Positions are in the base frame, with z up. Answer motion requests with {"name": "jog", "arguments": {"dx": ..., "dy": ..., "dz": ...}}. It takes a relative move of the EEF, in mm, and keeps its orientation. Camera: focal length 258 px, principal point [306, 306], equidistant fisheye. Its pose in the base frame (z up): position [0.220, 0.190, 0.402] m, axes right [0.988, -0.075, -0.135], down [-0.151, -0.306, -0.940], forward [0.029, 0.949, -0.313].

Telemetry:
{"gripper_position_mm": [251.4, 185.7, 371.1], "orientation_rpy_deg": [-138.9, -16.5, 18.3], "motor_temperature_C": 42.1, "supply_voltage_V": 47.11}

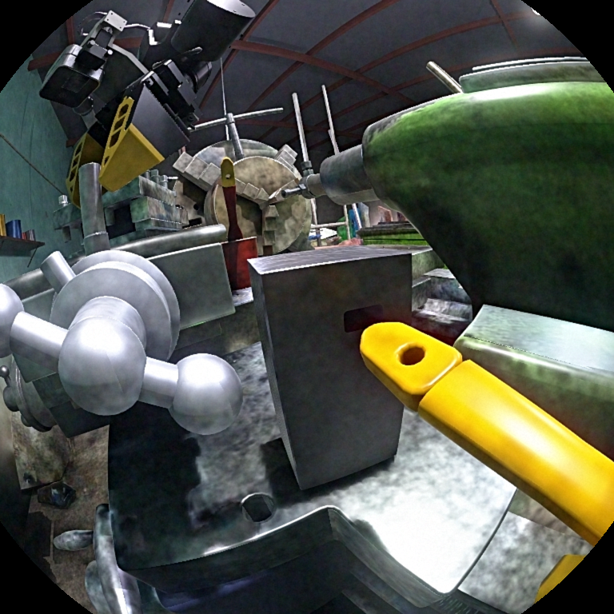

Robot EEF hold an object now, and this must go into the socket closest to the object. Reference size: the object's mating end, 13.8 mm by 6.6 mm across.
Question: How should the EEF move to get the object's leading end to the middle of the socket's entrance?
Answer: {"name": "jog", "arguments": {"dx": 3.2, "dy": 17.8, "dz": -2.4}}
